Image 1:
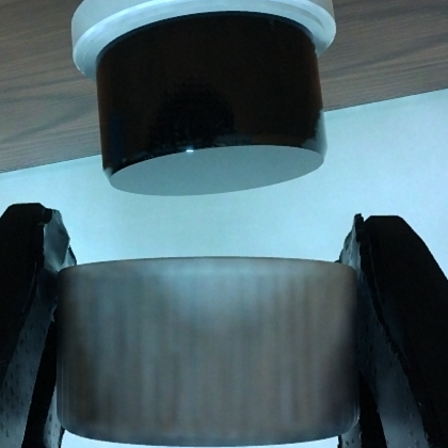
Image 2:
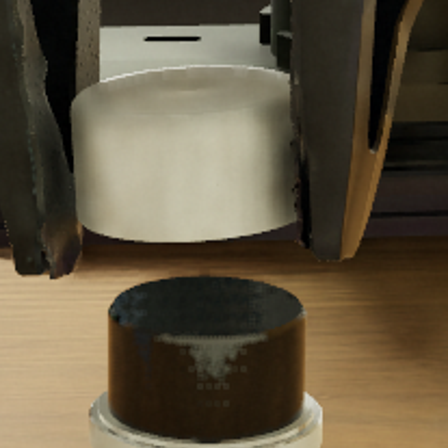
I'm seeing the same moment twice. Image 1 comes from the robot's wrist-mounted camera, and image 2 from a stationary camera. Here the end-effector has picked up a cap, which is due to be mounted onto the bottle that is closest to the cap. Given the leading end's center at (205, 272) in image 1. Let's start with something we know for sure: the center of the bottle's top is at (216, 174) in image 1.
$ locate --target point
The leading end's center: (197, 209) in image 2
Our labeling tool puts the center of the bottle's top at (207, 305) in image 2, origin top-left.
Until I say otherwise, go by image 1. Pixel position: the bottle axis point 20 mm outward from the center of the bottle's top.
(234, 355)

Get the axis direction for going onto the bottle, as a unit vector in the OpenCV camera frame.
[-0.09, -0.98, 0.16]

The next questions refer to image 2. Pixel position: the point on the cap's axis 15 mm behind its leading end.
(189, 93)

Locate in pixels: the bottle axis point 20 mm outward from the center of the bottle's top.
(209, 152)

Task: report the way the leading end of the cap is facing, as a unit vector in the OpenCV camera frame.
[0.05, 0.95, 0.31]

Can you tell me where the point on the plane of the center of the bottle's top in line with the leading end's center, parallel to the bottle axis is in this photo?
(196, 293)

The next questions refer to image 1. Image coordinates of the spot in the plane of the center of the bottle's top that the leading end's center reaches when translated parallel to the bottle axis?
(195, 167)

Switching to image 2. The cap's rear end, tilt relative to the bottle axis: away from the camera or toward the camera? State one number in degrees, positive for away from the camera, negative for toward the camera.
1.6

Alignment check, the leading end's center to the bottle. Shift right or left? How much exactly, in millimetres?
Right, 1.4 mm

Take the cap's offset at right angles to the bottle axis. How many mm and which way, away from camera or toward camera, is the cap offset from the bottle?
4.7 mm away from the camera.

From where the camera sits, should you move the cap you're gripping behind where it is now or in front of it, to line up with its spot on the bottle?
In front

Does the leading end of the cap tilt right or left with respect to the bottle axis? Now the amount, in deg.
Right, 4.5°

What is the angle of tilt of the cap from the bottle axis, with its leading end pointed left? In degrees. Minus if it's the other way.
-4.5

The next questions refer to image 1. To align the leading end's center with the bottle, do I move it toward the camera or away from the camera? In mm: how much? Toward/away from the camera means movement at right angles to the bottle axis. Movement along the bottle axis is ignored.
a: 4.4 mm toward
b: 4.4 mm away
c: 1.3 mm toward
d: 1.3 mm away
b
